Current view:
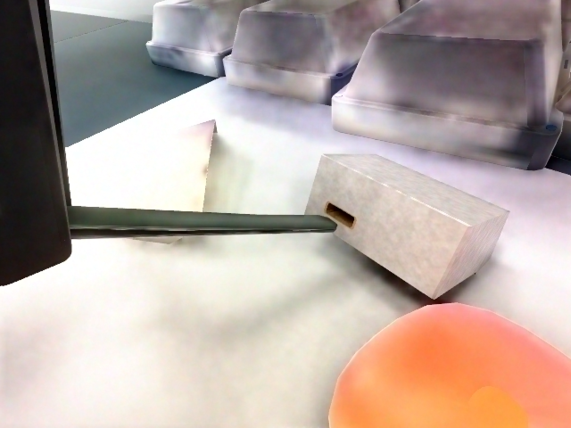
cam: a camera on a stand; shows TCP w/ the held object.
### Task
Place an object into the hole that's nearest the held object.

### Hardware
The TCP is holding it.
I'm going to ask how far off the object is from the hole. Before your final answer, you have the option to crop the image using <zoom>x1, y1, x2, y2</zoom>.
<zoom>250, 150, 390, 290</zoom>
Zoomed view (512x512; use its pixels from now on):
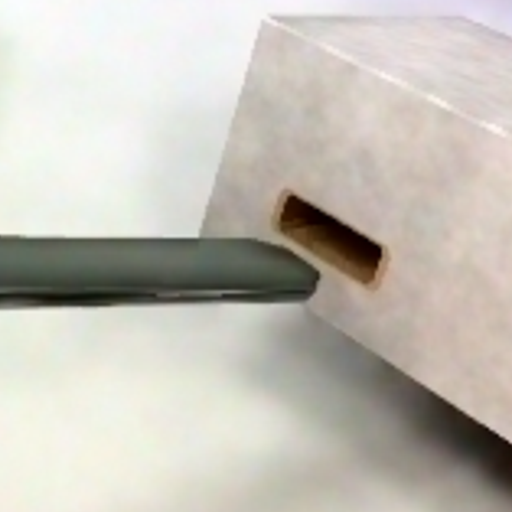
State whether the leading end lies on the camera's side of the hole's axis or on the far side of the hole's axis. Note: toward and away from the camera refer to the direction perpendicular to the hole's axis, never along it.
far side
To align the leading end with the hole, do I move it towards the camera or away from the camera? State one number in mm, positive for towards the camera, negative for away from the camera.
1.5
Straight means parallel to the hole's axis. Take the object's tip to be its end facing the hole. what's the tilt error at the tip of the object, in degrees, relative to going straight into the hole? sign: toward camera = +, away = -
+12°
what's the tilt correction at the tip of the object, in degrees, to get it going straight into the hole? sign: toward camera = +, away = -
-12°
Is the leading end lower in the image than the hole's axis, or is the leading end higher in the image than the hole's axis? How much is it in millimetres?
2.3 mm lower
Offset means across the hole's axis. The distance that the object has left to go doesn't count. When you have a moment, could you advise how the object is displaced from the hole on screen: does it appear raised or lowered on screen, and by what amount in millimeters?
Lowered, 2.3 mm
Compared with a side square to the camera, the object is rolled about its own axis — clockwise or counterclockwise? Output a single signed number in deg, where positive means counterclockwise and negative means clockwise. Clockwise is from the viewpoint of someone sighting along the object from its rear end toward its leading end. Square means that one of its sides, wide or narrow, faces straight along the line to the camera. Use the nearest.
-25
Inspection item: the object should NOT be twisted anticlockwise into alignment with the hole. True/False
True
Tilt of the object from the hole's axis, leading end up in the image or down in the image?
down
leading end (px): [300, 269]
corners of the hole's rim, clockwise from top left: [288, 190], [384, 247], [370, 287], [276, 229]
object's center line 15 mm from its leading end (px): [160, 268]
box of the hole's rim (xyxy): [276, 190, 384, 287]
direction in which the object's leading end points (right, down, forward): [0.86, 0.02, 0.51]
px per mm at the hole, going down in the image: 10.9
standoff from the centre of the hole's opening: 3.0 mm
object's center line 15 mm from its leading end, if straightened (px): [186, 294]
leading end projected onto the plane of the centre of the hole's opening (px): [320, 265]
